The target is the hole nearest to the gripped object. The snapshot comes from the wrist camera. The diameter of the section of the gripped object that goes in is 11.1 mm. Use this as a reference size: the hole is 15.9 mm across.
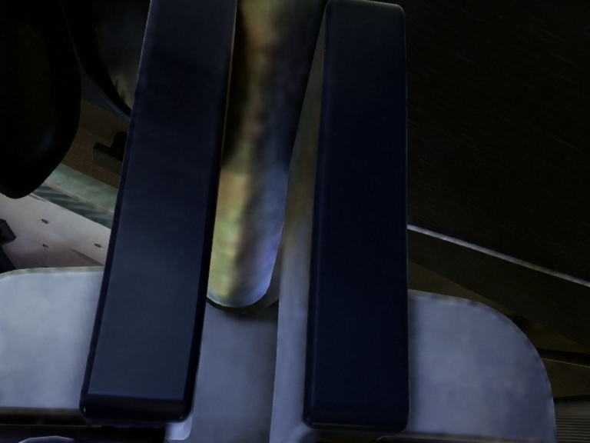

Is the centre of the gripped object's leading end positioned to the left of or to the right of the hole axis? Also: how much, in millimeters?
left, 1 mm

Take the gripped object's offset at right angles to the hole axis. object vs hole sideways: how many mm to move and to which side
1 mm, right

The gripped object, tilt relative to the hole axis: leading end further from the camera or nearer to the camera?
nearer

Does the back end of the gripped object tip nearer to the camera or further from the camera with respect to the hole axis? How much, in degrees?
further, 2°

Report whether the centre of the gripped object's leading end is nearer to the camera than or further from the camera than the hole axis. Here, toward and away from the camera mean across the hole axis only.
nearer

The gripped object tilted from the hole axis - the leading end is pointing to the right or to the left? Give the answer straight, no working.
left

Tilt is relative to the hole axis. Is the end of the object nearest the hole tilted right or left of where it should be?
left
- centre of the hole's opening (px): (241, 268)
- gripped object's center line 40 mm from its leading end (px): (264, 81)
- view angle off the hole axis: 30°
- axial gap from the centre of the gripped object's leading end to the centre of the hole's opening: 3 mm
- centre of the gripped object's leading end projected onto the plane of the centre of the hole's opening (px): (234, 288)
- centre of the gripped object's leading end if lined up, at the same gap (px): (241, 258)
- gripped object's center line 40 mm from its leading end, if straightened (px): (217, 92)
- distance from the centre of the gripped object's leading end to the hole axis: 4 mm
